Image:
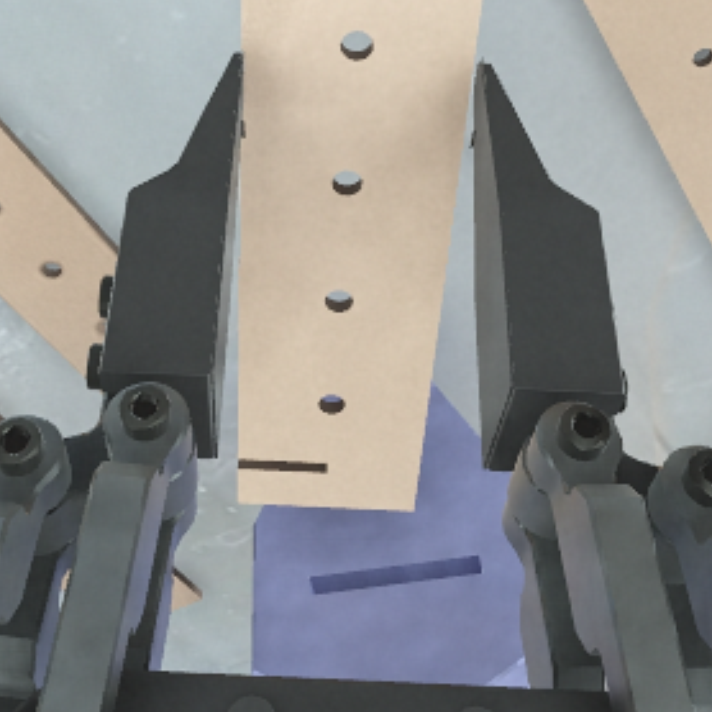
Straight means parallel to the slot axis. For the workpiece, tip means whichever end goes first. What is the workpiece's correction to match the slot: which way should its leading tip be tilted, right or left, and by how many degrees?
Right, 12.2 degrees

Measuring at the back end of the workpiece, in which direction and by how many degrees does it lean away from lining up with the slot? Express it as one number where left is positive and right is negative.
-12.2°

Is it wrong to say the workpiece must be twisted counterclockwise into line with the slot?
No

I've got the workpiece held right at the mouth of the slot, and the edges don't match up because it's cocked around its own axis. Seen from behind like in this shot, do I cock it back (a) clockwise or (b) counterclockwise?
b

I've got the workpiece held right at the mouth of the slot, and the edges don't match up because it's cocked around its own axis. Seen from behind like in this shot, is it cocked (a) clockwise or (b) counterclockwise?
a

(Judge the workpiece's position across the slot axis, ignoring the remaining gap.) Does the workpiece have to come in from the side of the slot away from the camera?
Yes

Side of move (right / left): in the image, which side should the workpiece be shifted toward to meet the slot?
Right
